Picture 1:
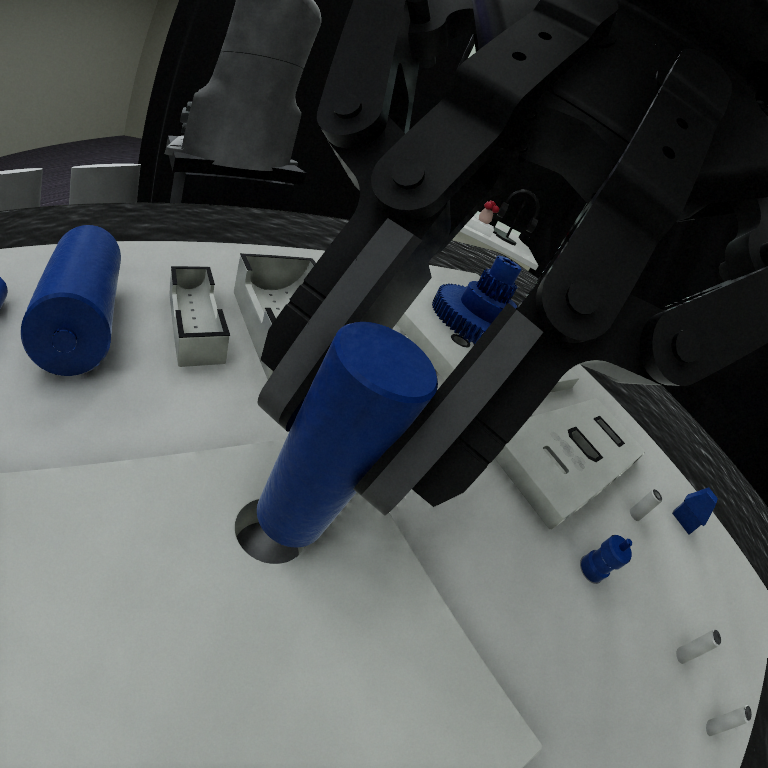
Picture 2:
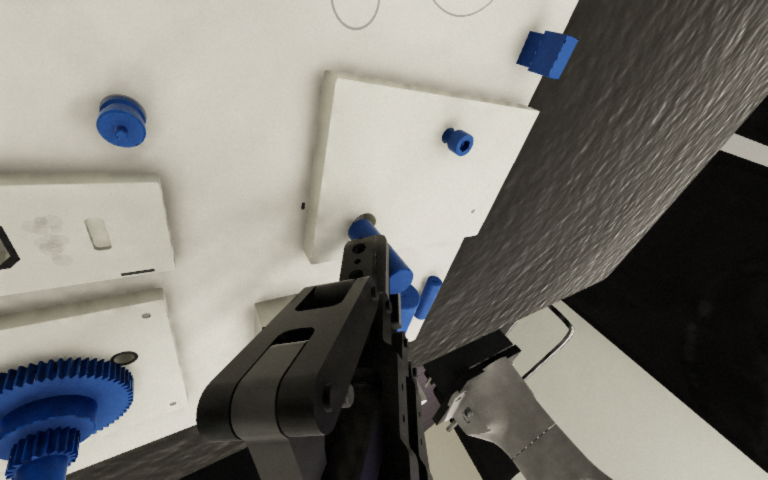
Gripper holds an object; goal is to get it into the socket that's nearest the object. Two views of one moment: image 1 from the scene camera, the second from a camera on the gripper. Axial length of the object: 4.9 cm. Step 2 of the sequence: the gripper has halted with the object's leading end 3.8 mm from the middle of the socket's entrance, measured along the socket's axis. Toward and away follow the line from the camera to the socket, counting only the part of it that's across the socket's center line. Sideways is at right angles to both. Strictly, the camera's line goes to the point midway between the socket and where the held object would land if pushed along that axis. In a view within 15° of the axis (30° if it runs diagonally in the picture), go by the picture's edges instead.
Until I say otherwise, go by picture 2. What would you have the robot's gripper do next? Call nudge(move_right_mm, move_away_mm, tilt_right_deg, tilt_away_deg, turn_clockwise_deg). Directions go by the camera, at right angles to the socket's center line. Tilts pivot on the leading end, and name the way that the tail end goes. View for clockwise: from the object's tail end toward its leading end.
nudge(3.5, 2.4, 0, 7, 0)
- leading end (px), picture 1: [290, 515]
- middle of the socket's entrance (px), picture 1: [272, 529]
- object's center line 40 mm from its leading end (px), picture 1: [364, 398]
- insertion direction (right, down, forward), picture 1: [-0.35, 0.74, 0.58]
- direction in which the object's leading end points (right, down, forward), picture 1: [-0.45, 0.68, 0.58]
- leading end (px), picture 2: [360, 230]
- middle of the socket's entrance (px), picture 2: [363, 225]
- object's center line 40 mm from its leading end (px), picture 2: [391, 271]
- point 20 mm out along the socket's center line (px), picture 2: [379, 245]
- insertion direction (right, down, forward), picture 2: [-0.50, -0.60, 0.63]
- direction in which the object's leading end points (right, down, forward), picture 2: [-0.45, -0.54, 0.72]
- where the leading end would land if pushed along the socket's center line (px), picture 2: [357, 226]
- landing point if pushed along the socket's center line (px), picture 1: [288, 523]
